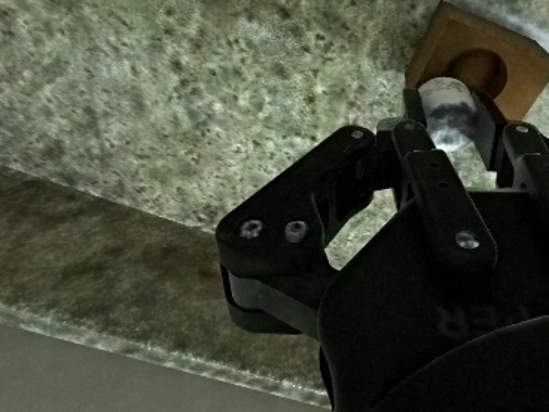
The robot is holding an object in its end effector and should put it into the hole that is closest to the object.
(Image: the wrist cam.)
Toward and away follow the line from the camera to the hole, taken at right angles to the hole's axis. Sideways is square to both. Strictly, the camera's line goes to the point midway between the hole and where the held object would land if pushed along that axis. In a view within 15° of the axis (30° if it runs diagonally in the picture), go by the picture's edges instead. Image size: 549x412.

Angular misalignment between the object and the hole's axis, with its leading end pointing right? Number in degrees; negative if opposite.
0

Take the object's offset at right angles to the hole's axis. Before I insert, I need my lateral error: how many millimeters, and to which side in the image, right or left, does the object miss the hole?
18.7 mm, left

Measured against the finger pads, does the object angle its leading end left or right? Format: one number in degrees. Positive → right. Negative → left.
0

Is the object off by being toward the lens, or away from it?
Away from the lens, 5.2 mm.

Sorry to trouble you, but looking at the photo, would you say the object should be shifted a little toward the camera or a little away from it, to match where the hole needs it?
toward
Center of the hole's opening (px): (474, 78)
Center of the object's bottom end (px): (441, 102)
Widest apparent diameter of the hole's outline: 66 px
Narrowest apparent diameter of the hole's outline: 57 px
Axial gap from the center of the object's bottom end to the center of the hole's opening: 3.6 mm
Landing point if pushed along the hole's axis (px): (441, 98)
